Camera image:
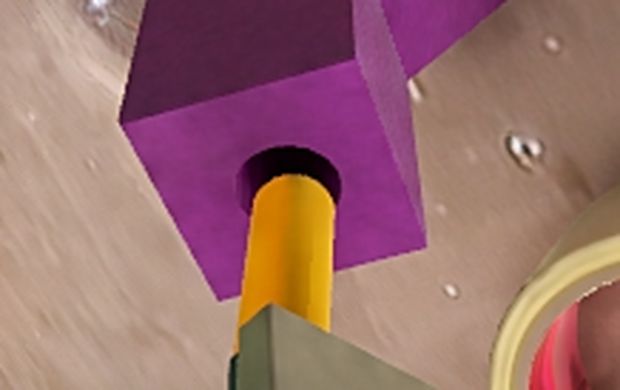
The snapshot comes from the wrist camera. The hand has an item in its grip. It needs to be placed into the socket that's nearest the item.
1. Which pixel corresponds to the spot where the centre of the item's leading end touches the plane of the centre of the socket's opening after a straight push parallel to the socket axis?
[295, 166]

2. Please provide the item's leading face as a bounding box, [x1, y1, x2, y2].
[260, 166, 329, 219]

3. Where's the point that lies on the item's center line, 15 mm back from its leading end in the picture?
[287, 285]

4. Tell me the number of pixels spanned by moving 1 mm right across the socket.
8.4

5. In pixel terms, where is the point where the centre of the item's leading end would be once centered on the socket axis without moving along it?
[287, 215]

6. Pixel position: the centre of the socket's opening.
[288, 188]

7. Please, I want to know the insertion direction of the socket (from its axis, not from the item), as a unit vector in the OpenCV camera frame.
[-0.06, -0.59, 0.81]

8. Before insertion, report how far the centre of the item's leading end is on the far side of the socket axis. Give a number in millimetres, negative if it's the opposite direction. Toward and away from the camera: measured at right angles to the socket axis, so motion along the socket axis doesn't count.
-3

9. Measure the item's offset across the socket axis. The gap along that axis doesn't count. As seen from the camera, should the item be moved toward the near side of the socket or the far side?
far

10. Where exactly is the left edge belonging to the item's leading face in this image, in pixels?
[260, 191]

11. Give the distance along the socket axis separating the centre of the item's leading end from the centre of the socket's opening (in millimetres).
5 mm

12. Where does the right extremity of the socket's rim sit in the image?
[342, 189]

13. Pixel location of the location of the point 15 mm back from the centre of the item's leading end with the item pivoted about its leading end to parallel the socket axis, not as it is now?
[293, 286]

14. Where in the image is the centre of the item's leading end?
[294, 193]

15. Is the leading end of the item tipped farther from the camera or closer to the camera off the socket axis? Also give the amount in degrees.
farther, 0.6°

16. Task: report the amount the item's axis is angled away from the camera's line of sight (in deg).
39.5°
